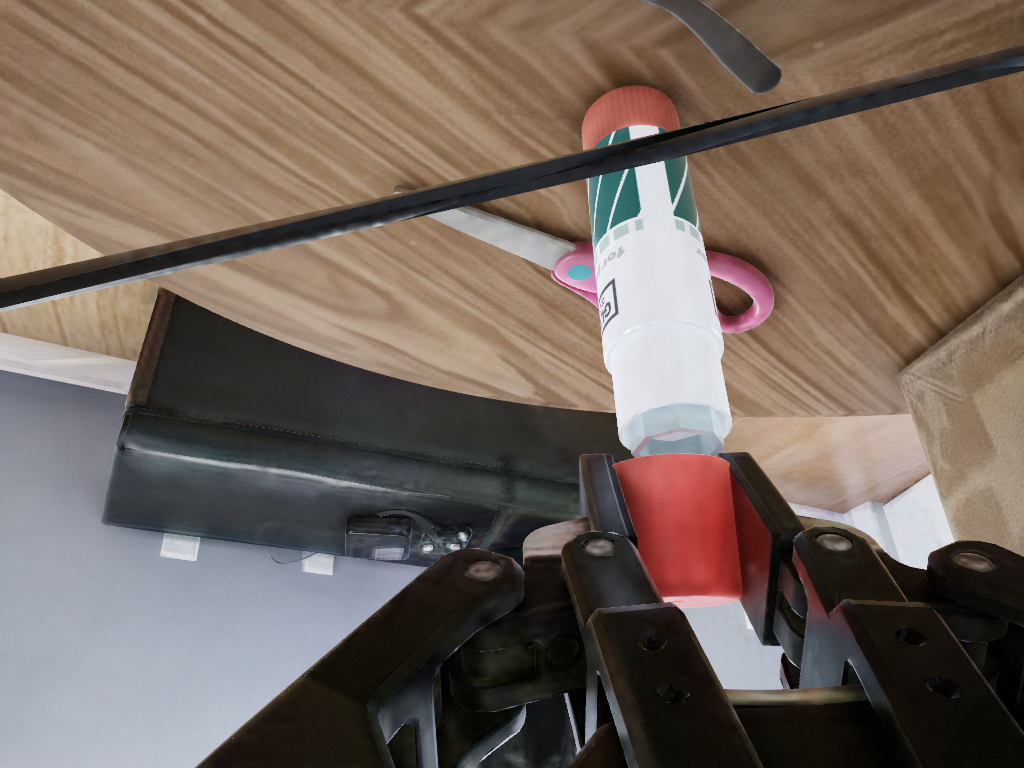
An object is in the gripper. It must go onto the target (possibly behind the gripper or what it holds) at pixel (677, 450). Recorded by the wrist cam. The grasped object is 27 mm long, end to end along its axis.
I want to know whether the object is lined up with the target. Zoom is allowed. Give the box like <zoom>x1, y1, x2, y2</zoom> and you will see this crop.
<zoom>540, 360, 830, 650</zoom>
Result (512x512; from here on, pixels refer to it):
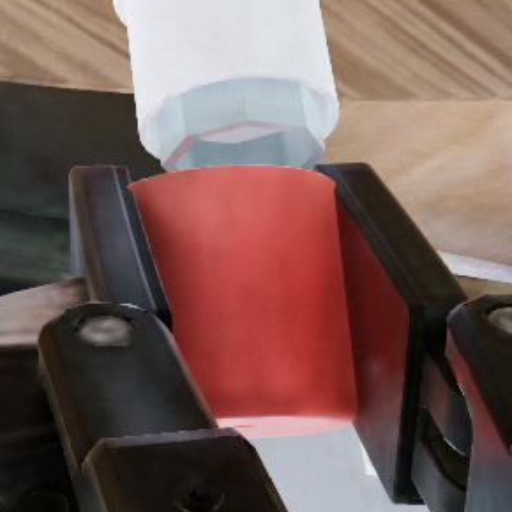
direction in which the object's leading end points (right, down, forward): [-0.02, -0.93, 0.36]
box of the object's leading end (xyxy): [109, 164, 337, 223]
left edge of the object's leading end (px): (109, 204)
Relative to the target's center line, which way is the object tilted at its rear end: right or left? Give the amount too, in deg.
left, 2°
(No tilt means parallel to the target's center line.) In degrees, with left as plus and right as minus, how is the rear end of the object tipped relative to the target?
+2°
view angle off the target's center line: 63°
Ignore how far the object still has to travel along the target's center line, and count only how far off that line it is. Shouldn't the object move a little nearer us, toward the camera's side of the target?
Yes
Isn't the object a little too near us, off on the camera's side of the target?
No
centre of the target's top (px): (243, 159)
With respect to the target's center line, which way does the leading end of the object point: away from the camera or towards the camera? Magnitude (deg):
towards, 11°
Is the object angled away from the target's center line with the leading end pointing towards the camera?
yes
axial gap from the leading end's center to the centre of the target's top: 3.0 mm
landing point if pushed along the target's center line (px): (218, 173)
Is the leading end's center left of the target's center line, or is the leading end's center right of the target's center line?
left
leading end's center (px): (222, 195)
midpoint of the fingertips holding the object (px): (214, 242)
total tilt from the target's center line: 12°
